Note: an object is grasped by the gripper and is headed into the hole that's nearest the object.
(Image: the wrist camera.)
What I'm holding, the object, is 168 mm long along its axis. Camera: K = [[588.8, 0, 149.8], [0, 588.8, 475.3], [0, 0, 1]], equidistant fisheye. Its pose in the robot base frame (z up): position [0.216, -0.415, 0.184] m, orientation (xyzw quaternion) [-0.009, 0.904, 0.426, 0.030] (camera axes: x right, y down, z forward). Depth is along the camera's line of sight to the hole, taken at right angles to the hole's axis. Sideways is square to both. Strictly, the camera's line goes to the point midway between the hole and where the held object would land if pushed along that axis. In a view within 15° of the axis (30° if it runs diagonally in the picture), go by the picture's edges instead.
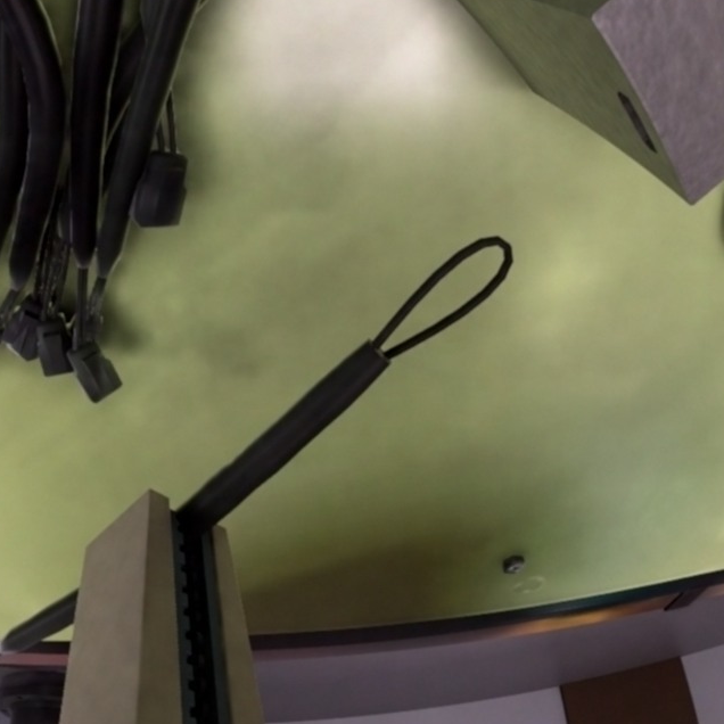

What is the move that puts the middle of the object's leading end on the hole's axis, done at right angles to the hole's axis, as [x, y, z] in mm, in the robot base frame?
[-0.8, 0.6, -3.9]
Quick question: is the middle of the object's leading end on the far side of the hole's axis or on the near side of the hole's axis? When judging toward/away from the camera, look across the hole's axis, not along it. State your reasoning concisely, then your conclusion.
Leading end at (510, 243), hole at (636, 121)
Gap along the axis ≈ 28.4 mm
Pushed straight in, it lands at (649, 126)
Its miss has a component of 7.0 px to the near side
Scale that way ≈ 1.89 px/mm
Offset = 7.0 / 1.89 = 3.7 mm
Final answer: Near side
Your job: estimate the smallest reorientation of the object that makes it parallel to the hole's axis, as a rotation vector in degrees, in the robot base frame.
[-6, 5, 5]
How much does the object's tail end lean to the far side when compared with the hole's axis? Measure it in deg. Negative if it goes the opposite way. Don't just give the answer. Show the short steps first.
Leading end at (510, 243)
50 mm back along its center line: (258, 448)
If it were straight, that would be at (273, 432)
The difference has a component of 25.1 px to the near side
At about 3.01 px/mm, that's 25.1 / 3.01 = 8.3 mm
Its tail end leans asin(8.3 / 50) = 10° that way, so its leading end points to the far side
Final answer: -10
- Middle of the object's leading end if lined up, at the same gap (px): (502, 234)
